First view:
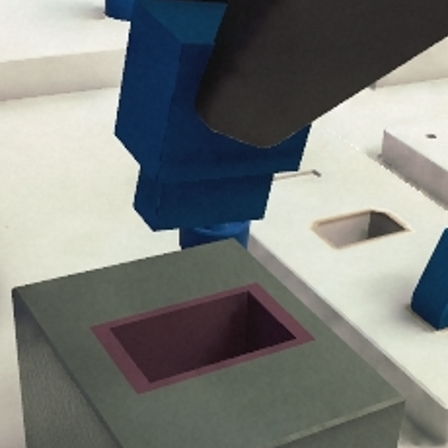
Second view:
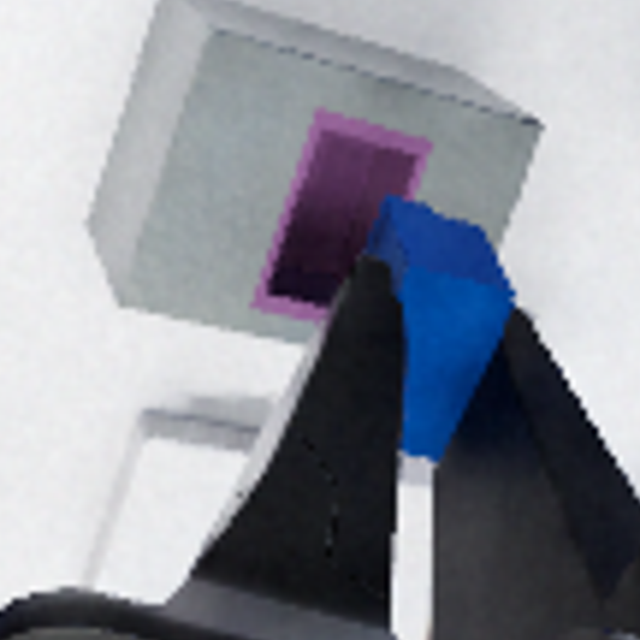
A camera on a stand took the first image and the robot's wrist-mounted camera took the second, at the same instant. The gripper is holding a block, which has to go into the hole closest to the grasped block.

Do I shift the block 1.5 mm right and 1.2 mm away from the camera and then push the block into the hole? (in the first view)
Not yet. Tilt the block's back end 10° left and 3° away from the camera, pivoting on its leading end. Turn it 2° clockwise, as seen from its back end. Then make that move, and push it straight in.
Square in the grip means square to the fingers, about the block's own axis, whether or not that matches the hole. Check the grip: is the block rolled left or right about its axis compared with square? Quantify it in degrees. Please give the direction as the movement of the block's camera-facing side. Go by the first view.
right, 5°
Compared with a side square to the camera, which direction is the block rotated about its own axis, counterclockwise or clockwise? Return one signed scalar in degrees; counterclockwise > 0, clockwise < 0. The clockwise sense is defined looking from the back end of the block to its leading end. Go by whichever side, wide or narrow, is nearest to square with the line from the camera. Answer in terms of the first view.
35
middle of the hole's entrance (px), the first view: (203, 333)
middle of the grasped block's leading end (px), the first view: (195, 209)
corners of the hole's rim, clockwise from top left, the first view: (107, 327), (248, 290), (297, 339), (149, 383)
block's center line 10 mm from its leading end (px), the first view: (211, 142)
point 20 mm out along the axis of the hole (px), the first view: (207, 209)
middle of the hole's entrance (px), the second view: (343, 224)
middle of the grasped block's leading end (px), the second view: (393, 263)
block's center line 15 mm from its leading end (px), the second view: (413, 321)
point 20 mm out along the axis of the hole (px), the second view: (388, 277)
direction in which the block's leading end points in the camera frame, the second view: [-0.16, -0.35, 0.92]
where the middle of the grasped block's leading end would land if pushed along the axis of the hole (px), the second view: (345, 210)
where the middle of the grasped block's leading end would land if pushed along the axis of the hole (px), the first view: (192, 337)
